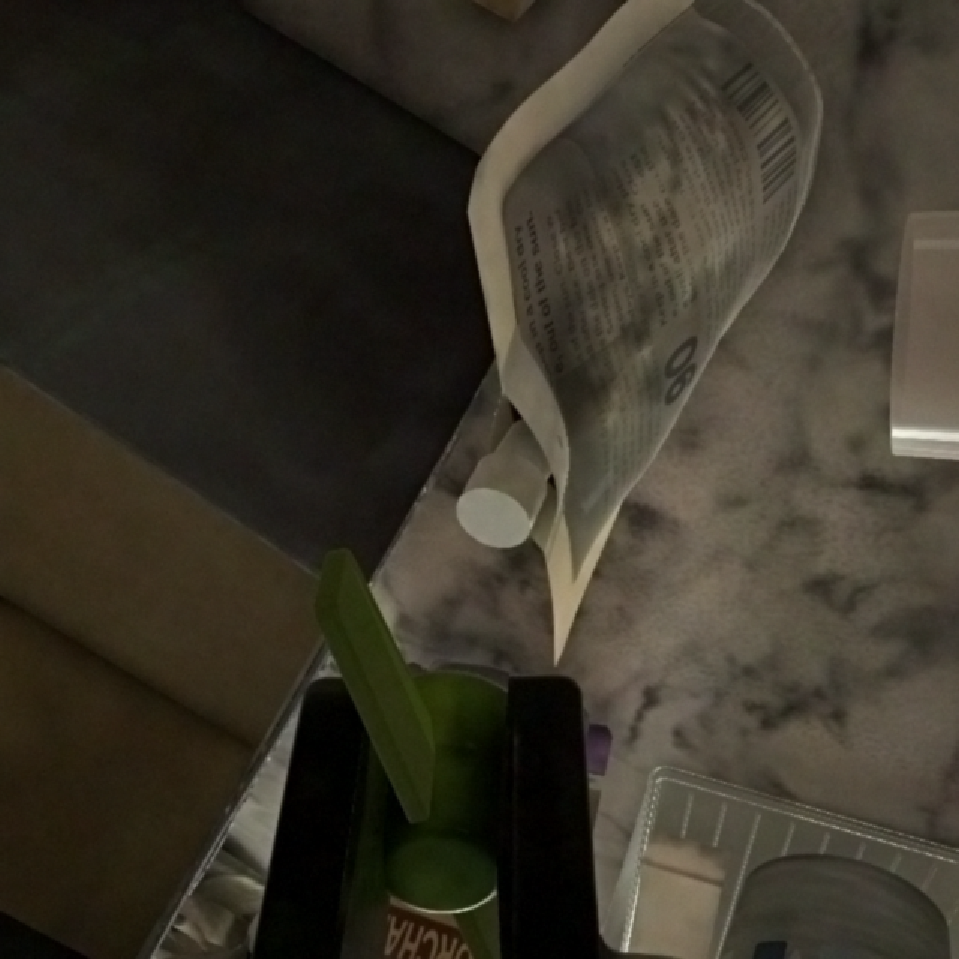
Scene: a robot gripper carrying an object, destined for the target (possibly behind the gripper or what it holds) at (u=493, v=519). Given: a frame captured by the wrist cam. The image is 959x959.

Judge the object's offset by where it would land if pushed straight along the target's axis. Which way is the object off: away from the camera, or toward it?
away
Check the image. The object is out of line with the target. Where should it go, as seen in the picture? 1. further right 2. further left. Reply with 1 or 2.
2
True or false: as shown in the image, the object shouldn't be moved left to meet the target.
False
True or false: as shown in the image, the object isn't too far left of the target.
True
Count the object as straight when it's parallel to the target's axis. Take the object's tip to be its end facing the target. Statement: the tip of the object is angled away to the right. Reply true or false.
false
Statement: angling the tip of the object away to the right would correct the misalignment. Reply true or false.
true
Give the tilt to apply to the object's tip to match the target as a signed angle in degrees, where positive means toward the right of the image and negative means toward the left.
+14.2°
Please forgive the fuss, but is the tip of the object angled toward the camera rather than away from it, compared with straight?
No
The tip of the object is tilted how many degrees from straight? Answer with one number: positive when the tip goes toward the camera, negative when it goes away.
-13.6°
